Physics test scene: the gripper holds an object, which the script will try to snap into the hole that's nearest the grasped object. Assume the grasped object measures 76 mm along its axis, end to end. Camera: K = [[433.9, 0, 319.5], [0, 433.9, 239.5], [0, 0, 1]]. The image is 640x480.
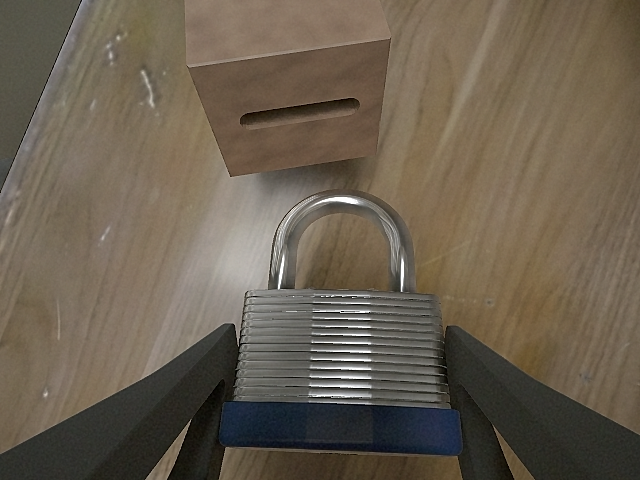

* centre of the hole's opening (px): (300,114)
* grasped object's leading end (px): (343,190)
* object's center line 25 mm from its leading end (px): (341,261)
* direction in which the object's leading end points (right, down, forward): [0.04, -0.89, 0.46]
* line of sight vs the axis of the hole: 47.6 deg
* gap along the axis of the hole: 3.45 cm
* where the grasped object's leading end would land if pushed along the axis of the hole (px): (325,109)
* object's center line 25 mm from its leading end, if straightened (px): (358,261)
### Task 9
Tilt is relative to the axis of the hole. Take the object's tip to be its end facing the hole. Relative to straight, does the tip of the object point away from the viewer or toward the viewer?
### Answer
away
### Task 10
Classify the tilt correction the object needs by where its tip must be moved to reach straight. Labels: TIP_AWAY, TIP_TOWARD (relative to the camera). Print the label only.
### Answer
TIP_TOWARD
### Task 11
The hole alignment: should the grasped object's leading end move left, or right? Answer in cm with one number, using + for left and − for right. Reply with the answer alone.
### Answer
+0.91
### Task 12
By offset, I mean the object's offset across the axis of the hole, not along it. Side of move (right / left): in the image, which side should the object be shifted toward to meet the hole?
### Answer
Left
